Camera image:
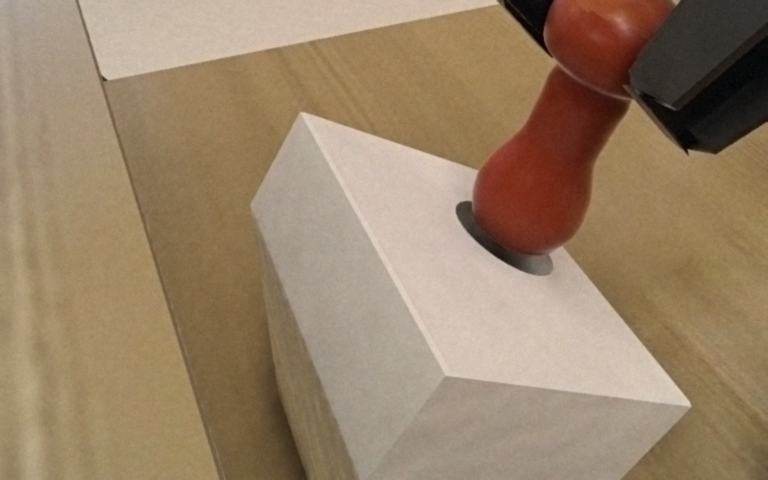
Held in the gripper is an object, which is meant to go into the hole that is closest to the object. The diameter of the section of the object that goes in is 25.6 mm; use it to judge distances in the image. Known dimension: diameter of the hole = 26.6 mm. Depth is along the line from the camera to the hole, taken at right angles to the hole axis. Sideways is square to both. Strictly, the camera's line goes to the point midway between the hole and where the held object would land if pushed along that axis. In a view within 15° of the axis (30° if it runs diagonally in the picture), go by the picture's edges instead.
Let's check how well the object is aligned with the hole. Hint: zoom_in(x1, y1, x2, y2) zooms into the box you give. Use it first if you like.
zoom_in(330, 20, 760, 450)
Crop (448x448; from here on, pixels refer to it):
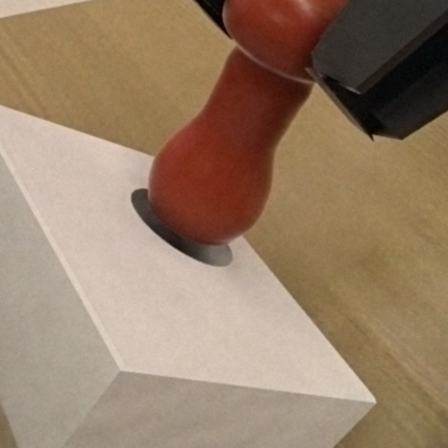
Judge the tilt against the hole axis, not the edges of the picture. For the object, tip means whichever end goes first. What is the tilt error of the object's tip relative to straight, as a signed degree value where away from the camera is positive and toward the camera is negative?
+15°
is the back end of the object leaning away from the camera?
no
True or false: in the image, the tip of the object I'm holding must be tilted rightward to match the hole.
False
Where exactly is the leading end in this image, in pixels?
(193, 211)
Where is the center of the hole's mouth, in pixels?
(182, 226)
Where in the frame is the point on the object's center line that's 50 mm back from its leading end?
(305, 8)
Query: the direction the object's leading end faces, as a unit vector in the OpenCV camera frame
[-0.30, 0.72, 0.62]
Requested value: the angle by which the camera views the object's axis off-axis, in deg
57°
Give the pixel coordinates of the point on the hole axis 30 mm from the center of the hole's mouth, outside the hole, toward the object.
(263, 115)
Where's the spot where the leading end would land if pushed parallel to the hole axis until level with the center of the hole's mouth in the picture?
(182, 226)
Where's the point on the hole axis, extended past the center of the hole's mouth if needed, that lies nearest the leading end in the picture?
(193, 211)
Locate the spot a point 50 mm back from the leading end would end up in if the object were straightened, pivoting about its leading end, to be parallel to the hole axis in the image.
(339, 12)
